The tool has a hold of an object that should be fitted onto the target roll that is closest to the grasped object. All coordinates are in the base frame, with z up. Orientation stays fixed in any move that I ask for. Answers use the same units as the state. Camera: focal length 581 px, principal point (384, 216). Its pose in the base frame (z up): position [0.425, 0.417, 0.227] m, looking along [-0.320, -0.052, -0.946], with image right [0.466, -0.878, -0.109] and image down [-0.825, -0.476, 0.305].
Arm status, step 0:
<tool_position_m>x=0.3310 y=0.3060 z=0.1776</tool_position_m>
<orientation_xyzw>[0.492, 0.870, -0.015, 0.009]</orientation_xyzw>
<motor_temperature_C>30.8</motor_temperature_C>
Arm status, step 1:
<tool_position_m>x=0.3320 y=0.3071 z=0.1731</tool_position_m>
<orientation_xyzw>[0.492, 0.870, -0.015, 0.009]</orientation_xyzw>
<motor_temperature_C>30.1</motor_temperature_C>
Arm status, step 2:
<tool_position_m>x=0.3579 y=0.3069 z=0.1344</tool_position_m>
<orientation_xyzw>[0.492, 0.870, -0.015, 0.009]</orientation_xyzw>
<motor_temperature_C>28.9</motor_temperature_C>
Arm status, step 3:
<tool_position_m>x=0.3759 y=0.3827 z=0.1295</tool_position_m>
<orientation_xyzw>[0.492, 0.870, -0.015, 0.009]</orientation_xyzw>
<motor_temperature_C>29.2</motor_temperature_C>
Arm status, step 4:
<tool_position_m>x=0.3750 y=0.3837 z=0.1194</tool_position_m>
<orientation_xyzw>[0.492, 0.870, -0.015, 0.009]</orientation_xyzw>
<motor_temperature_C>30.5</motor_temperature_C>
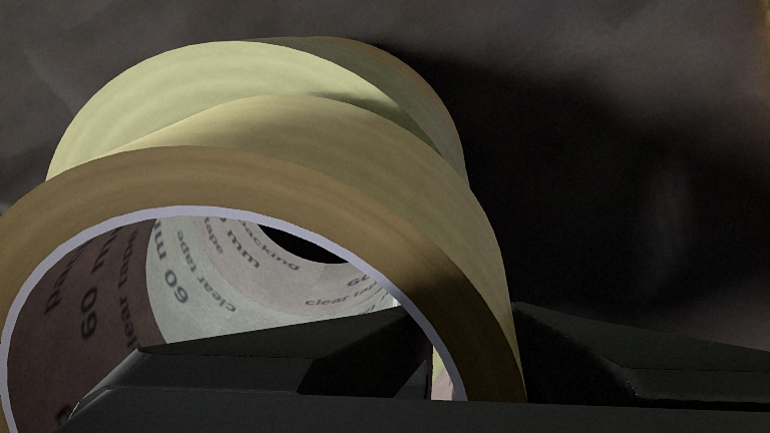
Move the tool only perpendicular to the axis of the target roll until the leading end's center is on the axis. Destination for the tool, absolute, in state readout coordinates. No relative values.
x=0.3705 y=0.3973 z=0.1194

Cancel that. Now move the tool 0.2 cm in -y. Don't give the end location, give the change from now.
x=0.0000 y=-0.0020 z=0.0000

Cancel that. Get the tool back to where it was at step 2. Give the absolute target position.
x=0.3579 y=0.3069 z=0.1344
